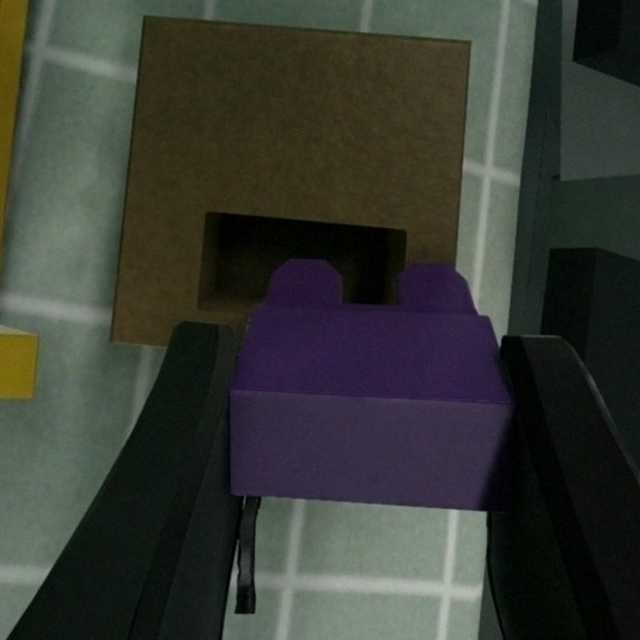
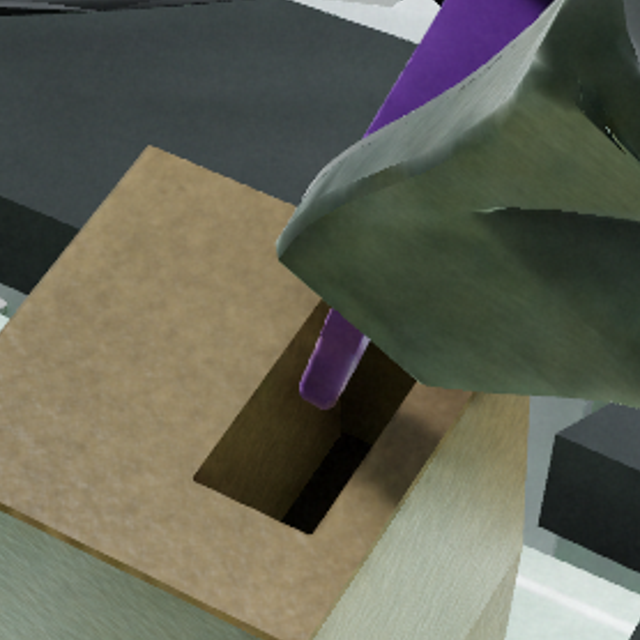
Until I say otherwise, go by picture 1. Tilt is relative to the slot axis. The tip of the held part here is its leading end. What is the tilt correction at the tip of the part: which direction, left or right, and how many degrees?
Left, 4°
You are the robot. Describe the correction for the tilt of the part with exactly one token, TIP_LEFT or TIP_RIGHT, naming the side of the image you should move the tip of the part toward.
TIP_LEFT
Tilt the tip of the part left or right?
Left
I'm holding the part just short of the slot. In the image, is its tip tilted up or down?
Up
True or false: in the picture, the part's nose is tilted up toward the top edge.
True
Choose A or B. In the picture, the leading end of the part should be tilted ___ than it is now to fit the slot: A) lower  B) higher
A
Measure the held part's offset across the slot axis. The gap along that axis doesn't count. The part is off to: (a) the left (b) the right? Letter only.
b
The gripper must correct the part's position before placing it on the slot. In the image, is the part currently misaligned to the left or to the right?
To the right
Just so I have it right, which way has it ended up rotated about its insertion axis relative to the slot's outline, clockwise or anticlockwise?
Anticlockwise
